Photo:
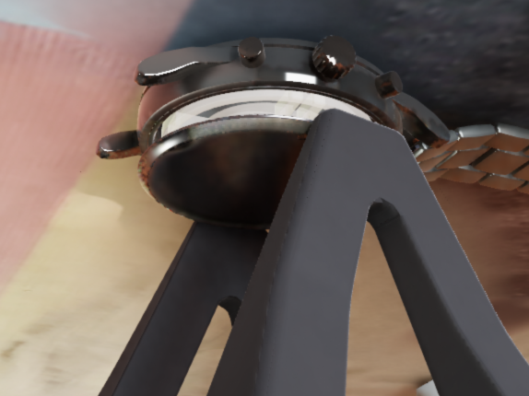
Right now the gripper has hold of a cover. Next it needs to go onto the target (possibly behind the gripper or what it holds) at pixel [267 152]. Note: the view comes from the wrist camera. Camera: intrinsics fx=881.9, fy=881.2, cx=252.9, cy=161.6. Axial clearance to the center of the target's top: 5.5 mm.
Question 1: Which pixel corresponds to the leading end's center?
(259, 171)

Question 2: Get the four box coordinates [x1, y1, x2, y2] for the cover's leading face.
[139, 110, 380, 220]

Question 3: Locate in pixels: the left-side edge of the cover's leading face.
(139, 172)

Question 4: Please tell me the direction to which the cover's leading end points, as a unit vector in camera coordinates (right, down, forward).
[0.00, -0.89, 0.46]

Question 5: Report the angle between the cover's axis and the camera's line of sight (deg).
63.2 degrees

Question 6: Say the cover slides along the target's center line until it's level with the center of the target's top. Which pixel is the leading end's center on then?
(260, 142)

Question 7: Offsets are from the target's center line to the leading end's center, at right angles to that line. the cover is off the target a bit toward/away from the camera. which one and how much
toward, 3.7 mm

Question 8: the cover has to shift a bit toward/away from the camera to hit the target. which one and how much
away, 3.7 mm

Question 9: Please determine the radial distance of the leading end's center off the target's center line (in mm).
3.9 mm
